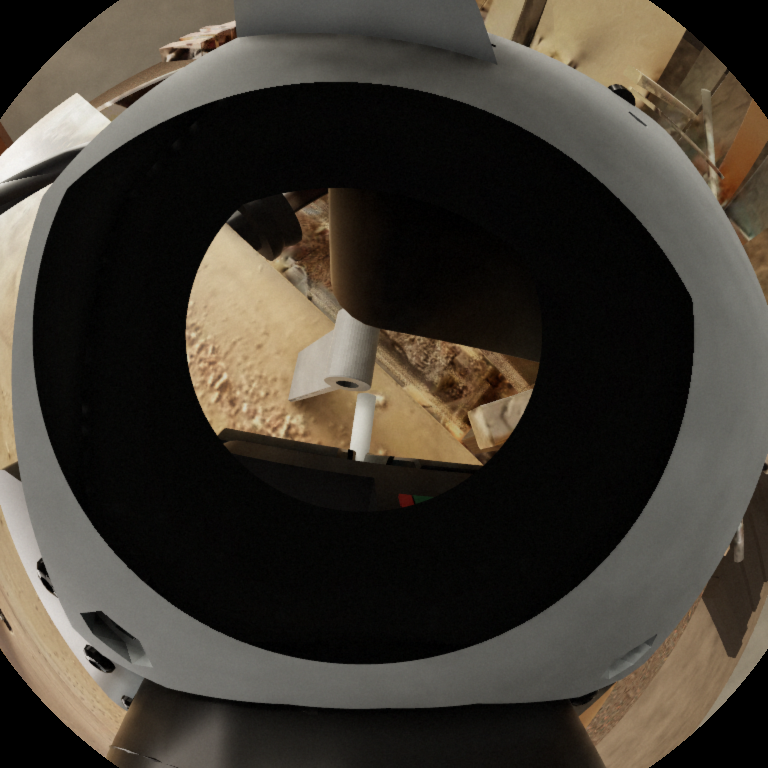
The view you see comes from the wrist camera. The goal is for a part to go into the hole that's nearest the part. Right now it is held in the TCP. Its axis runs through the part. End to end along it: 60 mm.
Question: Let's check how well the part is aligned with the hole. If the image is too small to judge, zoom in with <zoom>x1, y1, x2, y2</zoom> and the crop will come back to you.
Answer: <zoom>310, 360, 430, 480</zoom>
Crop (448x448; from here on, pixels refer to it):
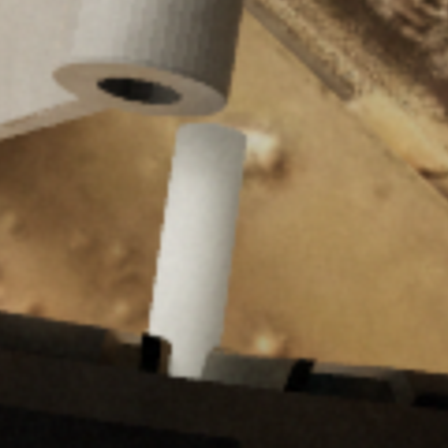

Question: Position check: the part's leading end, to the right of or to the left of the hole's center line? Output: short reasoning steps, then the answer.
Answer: Leading end at (212, 134), hole at (139, 91)
Gap along the axis ≈ 2.5 mm
Pushed straight in, it lands at (215, 113)
Its miss has a component of 78.8 px to the right
Scale that way ≈ 9.12 px/mm
Offset = 78.8 / 9.12 = 8.6 mm
Final answer: right

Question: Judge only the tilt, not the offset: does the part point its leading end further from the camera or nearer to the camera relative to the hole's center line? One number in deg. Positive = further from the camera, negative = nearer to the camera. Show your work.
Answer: If it were straight, the part would be seen about 76° from end-on
It's seen about 73° from end-on
Its back end leans 76 - 73 = 3° nearer to the camera, so its leading end points further from the camera
Final answer: 3

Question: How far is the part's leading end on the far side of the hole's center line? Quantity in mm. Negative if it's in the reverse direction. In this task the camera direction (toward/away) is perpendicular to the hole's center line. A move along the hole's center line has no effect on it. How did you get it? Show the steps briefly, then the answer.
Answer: Leading end at (212, 134), hole at (139, 91)
Gap along the axis ≈ 2.5 mm
Pushed straight in, it lands at (215, 113)
Its miss has a component of 9.0 px further from the camera
Scale that way ≈ 2.4 px/mm
Offset = 9.0 / 2.4 = 3.8 mm
Final answer: 3.8
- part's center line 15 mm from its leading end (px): (193, 266)
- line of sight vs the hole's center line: 75°
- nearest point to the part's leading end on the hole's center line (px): (135, 113)
